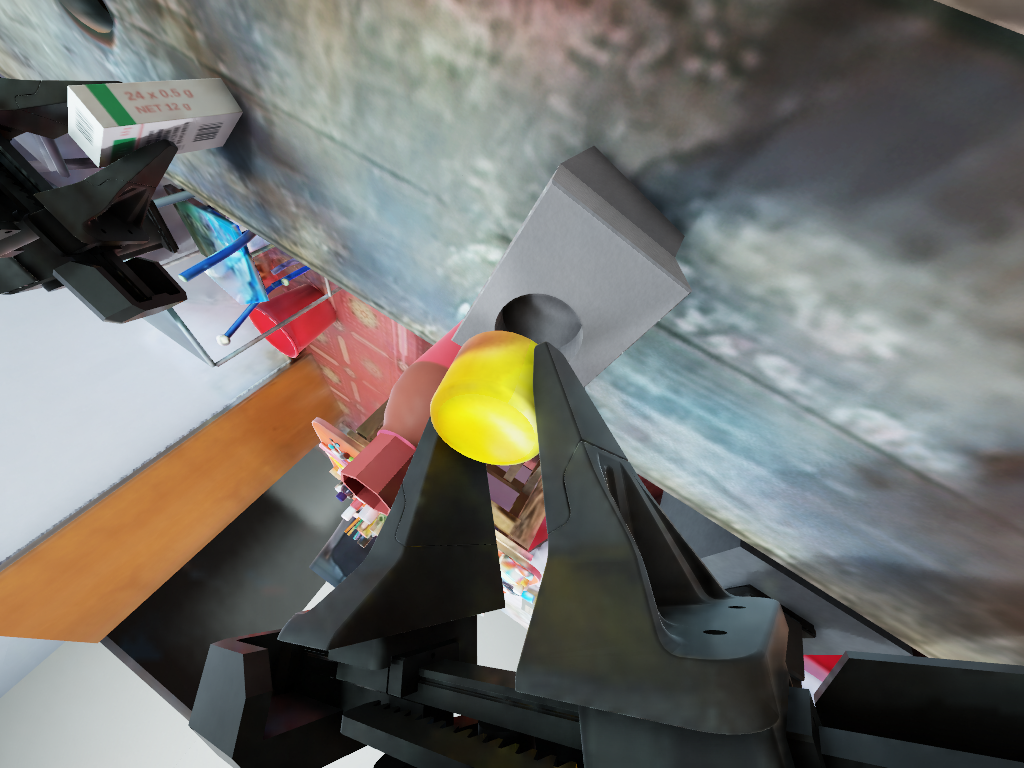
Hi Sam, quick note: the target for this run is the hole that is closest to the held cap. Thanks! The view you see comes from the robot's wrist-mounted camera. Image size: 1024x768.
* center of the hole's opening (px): x=537, y=335
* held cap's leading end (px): x=507, y=371
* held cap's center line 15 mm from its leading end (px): x=496, y=402
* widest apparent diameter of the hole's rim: 89 px
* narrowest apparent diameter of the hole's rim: 76 px
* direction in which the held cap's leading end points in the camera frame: [0.22, -0.66, 0.72]
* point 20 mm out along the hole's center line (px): x=530, y=364
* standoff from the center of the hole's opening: 0.028 m
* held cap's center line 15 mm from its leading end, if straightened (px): x=498, y=401
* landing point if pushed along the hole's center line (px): x=521, y=328
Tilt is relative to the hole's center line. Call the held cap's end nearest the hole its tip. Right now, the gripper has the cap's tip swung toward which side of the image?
Right
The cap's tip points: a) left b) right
b
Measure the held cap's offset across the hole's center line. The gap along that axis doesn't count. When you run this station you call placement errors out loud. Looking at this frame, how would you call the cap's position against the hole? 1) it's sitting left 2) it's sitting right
1
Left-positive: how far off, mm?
7 mm
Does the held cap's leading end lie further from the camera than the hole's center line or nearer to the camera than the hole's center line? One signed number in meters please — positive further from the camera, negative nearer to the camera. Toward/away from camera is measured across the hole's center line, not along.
-0.001
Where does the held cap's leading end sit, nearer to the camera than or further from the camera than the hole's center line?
nearer
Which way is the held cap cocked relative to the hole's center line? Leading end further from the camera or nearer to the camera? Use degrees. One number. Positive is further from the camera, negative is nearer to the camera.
-3
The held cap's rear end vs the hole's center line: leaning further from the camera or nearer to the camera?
further
